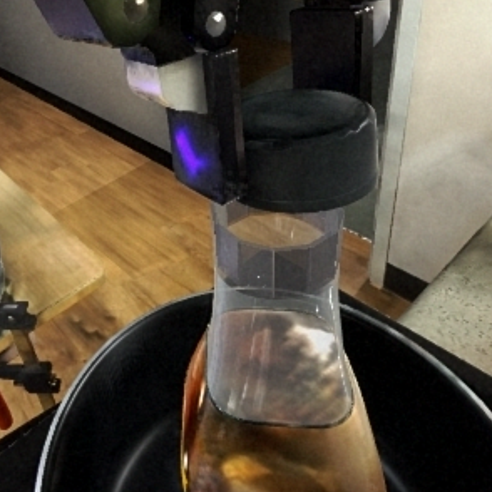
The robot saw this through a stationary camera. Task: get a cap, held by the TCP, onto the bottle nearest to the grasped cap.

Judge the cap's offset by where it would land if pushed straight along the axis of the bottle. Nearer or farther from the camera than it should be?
farther
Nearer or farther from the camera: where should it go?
nearer
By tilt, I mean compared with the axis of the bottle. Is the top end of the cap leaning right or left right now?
Left
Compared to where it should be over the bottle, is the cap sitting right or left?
right
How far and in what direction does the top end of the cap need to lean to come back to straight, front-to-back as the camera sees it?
6° toward the camera
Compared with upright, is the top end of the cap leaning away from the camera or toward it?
away
